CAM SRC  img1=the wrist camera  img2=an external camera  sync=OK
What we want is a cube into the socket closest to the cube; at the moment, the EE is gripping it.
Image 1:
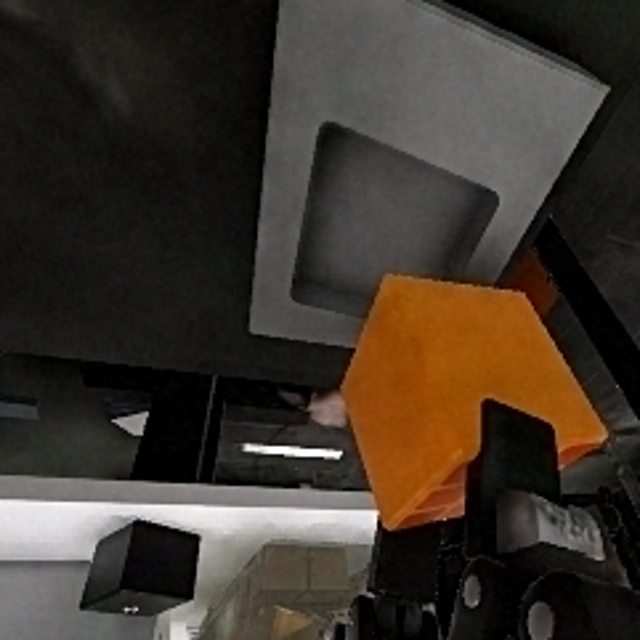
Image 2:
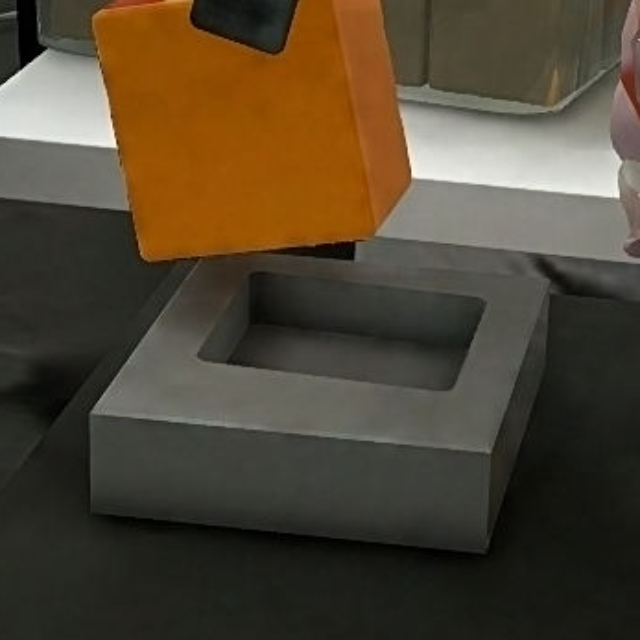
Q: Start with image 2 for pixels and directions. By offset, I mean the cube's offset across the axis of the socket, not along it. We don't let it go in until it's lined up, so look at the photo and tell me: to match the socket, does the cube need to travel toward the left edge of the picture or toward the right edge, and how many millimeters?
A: Toward the right edge, 15.0 mm
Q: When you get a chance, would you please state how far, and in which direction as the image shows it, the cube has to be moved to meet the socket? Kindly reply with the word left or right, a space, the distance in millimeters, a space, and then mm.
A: right 15.0 mm
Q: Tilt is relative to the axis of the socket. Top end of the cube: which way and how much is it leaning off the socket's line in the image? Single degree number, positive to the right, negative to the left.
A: -10.7°
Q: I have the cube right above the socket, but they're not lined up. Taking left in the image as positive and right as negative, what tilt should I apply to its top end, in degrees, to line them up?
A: -10.7°
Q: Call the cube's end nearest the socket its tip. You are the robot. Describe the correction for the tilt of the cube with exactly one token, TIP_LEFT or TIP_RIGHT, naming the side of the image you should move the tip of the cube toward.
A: TIP_LEFT
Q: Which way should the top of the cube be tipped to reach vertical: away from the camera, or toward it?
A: toward
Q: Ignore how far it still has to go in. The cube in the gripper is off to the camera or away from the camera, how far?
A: Away from the camera, 24.9 mm.
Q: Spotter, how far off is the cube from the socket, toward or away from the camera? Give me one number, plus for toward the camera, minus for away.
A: -24.9 mm
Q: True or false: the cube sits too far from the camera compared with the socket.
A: True
